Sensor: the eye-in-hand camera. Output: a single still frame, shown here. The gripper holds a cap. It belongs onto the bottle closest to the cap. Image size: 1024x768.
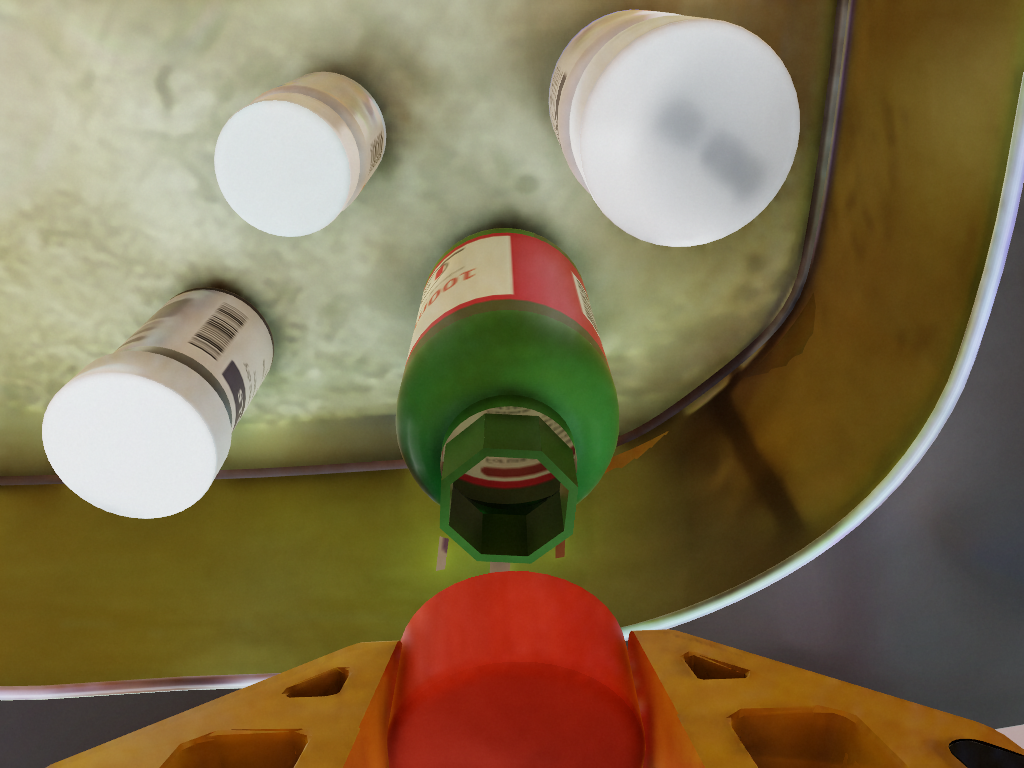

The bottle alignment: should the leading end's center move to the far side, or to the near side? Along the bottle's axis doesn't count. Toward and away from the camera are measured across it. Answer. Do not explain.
near side

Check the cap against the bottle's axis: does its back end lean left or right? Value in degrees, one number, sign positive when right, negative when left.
0
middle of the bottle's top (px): (507, 508)
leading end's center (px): (512, 659)
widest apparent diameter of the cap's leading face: 227 px
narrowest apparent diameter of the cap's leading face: 171 px
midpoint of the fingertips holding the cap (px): (517, 672)
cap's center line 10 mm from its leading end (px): (514, 727)
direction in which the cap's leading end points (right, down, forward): [-0.02, -0.43, 0.90]
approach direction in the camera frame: [-0.02, -0.44, 0.90]

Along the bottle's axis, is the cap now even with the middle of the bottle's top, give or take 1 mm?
no
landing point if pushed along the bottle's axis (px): (509, 516)
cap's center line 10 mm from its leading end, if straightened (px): (514, 728)
